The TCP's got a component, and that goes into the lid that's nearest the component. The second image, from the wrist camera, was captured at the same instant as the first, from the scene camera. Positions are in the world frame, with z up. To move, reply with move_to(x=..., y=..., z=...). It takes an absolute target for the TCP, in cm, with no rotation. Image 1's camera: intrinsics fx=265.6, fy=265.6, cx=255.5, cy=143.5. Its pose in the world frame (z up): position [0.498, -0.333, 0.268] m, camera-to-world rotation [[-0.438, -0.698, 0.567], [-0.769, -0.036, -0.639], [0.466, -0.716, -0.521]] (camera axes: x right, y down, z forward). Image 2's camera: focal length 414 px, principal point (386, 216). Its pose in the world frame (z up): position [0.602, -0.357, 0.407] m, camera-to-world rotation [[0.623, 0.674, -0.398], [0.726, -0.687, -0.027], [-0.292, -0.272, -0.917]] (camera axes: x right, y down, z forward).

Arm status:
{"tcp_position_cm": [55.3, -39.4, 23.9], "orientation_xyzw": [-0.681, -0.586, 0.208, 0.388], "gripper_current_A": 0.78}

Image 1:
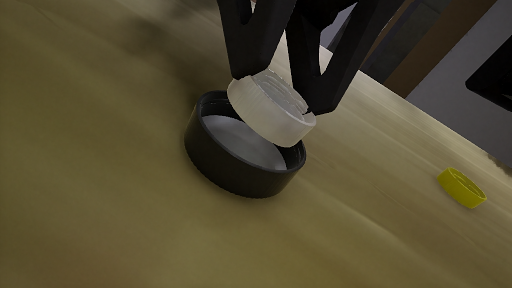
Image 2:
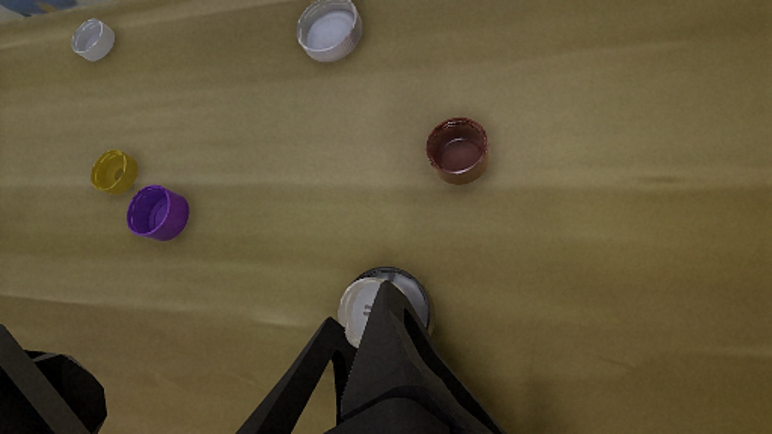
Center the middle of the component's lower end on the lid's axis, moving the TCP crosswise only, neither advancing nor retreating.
move_to(x=55.3, y=-39.4, z=23.9)

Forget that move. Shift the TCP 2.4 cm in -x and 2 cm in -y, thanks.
move_to(x=52.9, y=-41.4, z=23.9)

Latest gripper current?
0.78 A
